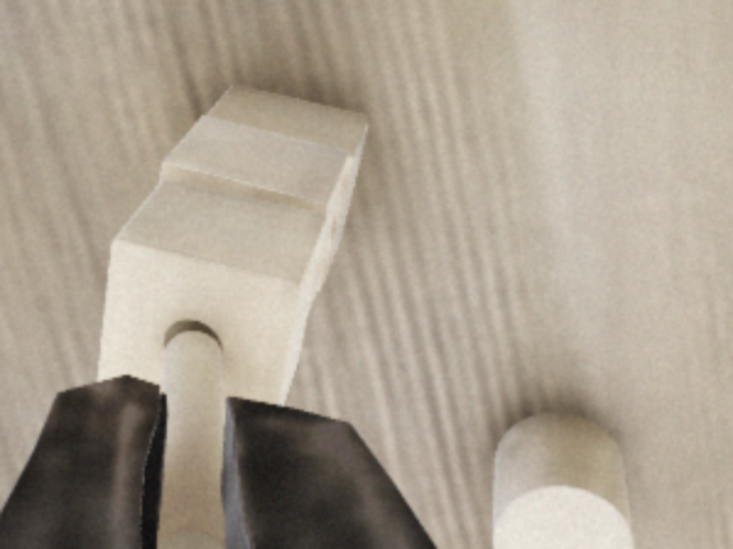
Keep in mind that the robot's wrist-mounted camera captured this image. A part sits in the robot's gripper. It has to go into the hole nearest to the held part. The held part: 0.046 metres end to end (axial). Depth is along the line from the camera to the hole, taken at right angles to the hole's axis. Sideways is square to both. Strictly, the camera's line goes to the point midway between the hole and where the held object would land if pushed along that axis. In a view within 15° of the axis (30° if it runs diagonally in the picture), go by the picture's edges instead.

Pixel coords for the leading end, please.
(192,355)
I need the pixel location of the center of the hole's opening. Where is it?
(193,347)
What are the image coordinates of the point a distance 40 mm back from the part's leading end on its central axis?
(189,525)
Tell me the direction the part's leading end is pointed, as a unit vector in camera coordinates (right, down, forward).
[-0.04, -0.40, 0.92]
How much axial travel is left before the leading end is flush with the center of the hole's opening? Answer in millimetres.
2.6 mm
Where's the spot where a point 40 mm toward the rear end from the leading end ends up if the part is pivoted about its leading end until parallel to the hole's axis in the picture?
(105,519)
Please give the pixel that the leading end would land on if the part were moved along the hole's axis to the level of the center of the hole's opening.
(197,346)
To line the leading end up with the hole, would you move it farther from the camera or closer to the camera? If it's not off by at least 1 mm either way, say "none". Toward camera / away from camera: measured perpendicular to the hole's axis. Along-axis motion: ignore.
none
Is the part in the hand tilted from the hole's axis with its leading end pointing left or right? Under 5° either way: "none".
left
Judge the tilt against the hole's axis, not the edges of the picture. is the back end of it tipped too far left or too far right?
right
